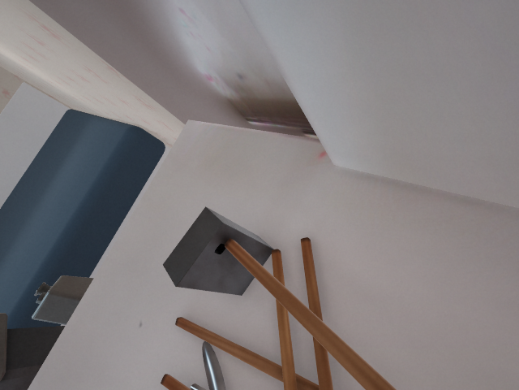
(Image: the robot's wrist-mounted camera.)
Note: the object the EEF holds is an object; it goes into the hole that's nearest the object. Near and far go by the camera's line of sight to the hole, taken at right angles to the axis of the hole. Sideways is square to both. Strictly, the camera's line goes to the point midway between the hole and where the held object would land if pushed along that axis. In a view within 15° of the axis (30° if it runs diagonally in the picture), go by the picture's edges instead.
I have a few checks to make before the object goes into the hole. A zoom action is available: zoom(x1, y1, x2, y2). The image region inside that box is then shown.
zoom(180, 190, 280, 290)
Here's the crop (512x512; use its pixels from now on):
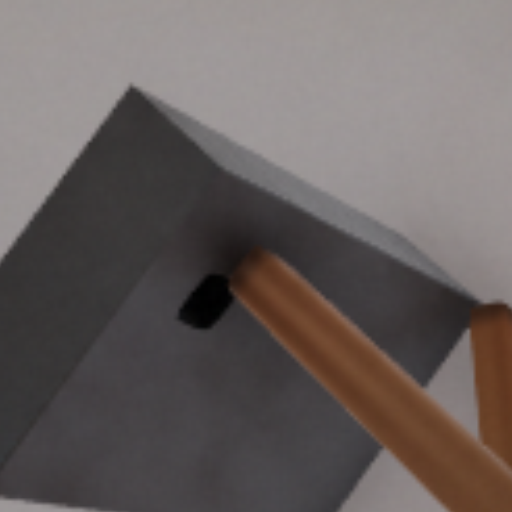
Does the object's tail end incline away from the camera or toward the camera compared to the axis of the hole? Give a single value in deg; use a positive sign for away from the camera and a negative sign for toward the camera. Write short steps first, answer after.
Leading end at (253, 271)
30 mm back along its center line: (382, 396)
If it were straight, that would be at (386, 404)
The difference has a component of 8.1 px toward the camera
At about 4.11 px/mm, that's 8.1 / 4.11 = 2.0 mm
Its tail end leans asin(2.0 / 30) = 4° that way, so its leading end points away from the camera
Answer: -4
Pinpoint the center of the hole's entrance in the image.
(208, 302)
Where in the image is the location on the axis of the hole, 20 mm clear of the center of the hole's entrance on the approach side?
(290, 390)
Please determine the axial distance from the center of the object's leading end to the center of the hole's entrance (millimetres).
1.2 mm
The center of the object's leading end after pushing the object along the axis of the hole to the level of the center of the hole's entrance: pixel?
(248, 266)
